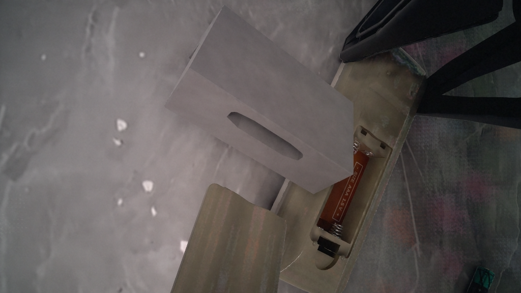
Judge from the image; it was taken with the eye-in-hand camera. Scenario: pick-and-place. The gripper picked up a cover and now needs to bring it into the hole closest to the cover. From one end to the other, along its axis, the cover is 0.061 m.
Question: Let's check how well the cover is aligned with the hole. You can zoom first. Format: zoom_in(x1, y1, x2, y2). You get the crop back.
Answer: zoom_in(90, 3, 380, 293)
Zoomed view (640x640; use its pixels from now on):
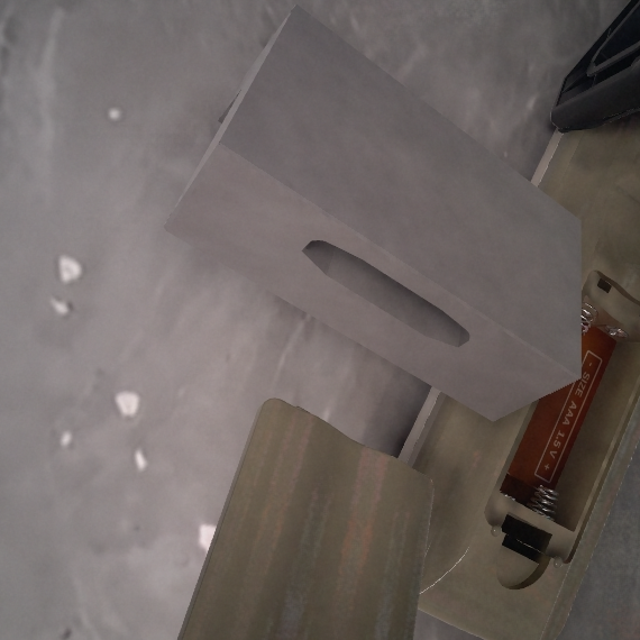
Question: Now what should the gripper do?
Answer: It's lined up and straight, so slide it straight in.
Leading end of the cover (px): (355, 432)
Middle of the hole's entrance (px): (390, 296)
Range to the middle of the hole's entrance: 9.7 cm
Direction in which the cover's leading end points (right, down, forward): [0.18, -0.75, 0.64]
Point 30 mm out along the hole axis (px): (343, 491)
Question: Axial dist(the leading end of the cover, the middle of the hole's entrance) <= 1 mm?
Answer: No
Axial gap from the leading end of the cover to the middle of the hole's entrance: 22.2 mm
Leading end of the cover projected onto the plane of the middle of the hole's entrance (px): (387, 297)
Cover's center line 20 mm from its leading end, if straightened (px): (314, 600)
